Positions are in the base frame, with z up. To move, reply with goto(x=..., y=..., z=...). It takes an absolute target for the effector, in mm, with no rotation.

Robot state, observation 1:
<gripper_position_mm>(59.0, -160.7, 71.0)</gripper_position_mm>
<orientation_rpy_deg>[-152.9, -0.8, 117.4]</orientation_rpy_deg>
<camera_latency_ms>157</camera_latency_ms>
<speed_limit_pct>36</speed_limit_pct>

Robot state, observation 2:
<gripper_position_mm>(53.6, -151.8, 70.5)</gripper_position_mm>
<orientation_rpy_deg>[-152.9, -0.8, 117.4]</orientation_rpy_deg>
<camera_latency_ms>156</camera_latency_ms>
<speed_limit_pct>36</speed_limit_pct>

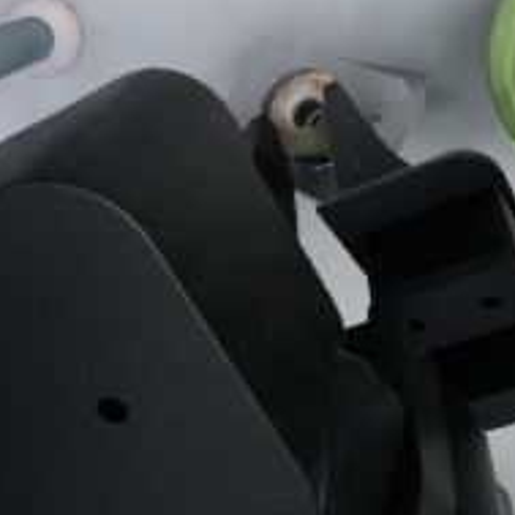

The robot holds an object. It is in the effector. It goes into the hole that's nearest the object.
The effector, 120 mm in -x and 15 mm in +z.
goto(x=-66.4, y=-151.8, z=85.5)
